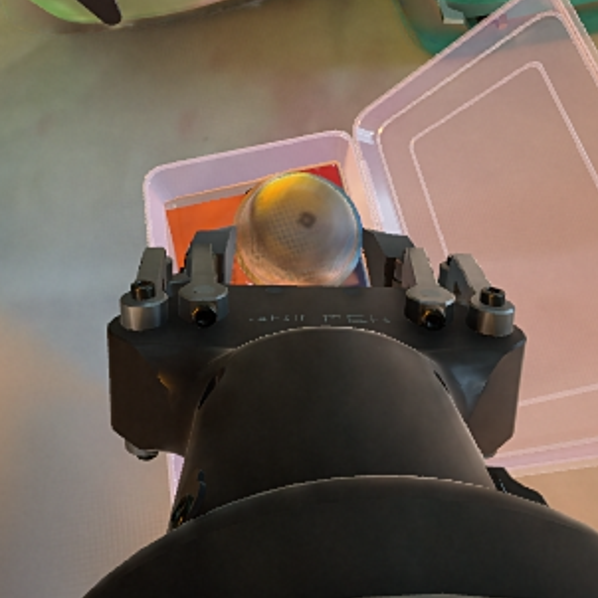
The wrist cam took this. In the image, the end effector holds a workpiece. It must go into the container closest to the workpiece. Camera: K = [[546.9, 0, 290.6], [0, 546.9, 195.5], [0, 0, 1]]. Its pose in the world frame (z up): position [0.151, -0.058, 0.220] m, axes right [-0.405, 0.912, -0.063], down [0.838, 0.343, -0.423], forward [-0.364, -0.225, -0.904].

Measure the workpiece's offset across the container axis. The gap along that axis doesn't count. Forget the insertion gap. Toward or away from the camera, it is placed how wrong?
Too far away from the camera

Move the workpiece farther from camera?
No

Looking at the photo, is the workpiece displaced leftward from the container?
No

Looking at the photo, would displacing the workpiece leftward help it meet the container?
Yes

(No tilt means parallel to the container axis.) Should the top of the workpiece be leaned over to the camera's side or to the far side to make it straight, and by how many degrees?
To the far side, 6 degrees.

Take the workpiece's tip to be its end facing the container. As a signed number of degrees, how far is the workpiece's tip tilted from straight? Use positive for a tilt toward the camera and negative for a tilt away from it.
-6°

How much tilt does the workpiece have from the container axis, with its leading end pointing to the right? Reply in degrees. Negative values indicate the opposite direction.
-5

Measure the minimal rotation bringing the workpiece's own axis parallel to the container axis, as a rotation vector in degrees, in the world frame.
[8, -2, 0]

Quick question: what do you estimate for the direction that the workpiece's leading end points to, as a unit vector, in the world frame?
[-0.04, -0.13, -0.99]

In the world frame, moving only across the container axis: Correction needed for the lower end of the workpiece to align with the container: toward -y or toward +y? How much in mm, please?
+y, 1 mm

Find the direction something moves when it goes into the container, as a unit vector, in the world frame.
[0.00, 0.00, -1.00]
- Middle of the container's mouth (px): [275, 300]
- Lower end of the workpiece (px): [297, 233]
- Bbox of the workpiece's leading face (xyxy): [231, 172, 363, 299]
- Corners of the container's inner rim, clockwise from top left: [145, 170], [347, 129], [444, 469], [178, 528]
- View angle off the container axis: 15°
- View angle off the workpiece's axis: 16°
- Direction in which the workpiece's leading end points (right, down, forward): [-0.04, 0.34, 0.94]
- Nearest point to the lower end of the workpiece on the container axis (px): [272, 291]
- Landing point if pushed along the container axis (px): [299, 244]
